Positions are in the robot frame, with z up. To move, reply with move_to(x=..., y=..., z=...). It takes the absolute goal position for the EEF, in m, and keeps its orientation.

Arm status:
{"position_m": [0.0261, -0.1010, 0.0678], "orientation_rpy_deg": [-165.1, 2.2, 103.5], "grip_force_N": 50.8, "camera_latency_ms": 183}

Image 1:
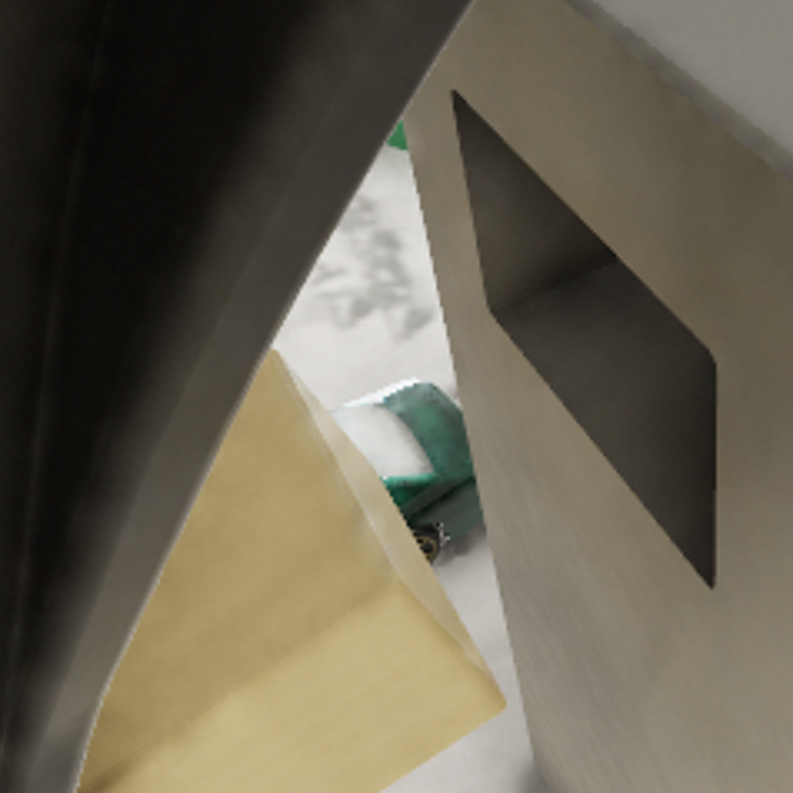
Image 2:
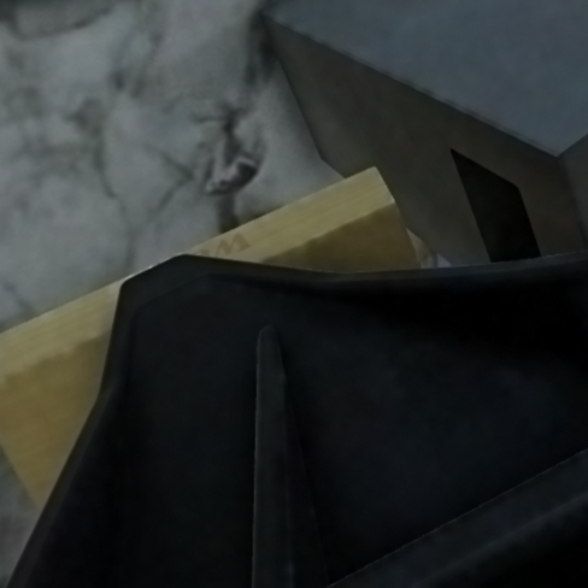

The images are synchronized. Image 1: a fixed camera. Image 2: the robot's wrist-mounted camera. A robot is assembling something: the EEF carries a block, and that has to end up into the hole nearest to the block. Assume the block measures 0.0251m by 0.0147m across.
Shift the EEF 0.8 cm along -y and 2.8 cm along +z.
move_to(x=0.0261, y=-0.1090, z=0.0958)
